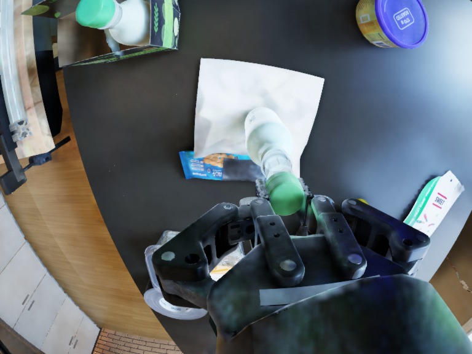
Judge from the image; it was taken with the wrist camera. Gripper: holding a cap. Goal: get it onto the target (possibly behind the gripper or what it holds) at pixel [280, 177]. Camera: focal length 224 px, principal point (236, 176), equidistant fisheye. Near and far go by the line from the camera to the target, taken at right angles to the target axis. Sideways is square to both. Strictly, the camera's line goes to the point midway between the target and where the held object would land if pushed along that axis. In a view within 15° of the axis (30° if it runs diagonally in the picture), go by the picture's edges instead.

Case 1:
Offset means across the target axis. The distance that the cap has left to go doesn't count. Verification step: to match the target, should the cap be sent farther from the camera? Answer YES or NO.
NO
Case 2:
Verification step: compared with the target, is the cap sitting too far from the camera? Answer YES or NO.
YES
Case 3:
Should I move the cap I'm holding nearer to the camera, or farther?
I should move it nearer.
